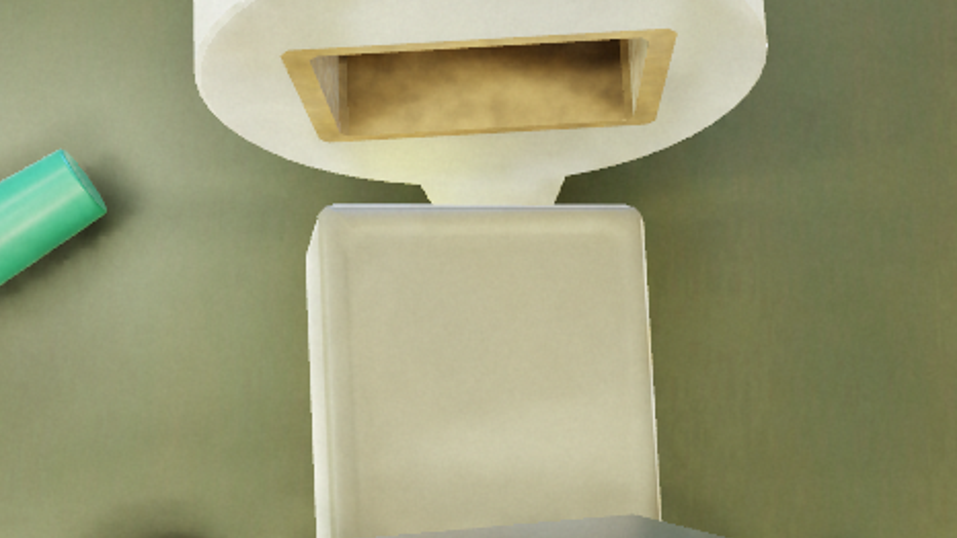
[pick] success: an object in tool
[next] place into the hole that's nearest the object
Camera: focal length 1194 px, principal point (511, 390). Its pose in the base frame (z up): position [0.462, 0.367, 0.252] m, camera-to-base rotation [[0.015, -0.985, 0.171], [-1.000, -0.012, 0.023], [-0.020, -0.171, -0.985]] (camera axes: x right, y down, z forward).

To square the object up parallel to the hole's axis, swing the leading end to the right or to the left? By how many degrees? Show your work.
Leading end at (466, 224)
30 mm back along its center line: (477, 426)
If it were straight, that would be at (476, 424)
The difference has a component of 0.3 px to the right
At about 6.88 px/mm, that's 0.3 / 6.88 = 0.0 mm
Its tail end leans asin(0.0 / 30) = 0° that way
Answer: 0 degrees

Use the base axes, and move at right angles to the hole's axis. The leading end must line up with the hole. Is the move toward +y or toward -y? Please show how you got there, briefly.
Move to the right ≈ 3.4 mm, along [0.07, -1.00, -0.03]
Move further from the camera ≈ -2.7 mm, along [0.00, 0.03, -1.00]
y: 3.4 × -1.0 + -2.7 × 0.03 = -3.5 mm
Answer: -y

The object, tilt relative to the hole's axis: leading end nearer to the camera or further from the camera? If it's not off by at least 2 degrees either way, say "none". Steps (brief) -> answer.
If it were straight, the object would be seen about 72° from end-on
It's seen about 78° from end-on
Its tail end leans 78 - 72 = 6° further from the camera, so its leading end points nearer to the camera
Answer: Nearer

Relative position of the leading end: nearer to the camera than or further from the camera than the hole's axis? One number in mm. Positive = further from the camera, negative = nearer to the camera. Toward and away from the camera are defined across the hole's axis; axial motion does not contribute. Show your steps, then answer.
Leading end at (466, 224), hole at (483, 90)
Gap along the axis ≈ 19.8 mm
Pushed straight in, it lands at (461, 99)
Its miss has a component of 7.4 px further from the camera
Scale that way ≈ 2.78 px/mm
Offset = 7.4 / 2.78 = 2.7 mm
Answer: 2.7

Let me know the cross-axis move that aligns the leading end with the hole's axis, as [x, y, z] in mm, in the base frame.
[0.2, -3.5, 2.6]

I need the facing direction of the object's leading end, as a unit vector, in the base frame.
[0.99, 0.07, 0.10]

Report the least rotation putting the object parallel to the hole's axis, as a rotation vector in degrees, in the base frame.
[0, 6, 0]

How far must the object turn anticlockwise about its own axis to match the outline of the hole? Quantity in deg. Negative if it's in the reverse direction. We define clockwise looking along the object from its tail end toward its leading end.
14

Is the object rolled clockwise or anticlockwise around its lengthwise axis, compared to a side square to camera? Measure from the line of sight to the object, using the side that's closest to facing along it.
Clockwise

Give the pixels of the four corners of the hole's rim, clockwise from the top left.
(307, 56), (649, 36), (633, 119), (341, 136)

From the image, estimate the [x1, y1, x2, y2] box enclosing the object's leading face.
[306, 202, 643, 244]

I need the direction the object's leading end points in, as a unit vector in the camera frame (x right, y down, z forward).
[-0.05, -1.00, 0.07]

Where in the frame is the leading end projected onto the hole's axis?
(489, 218)
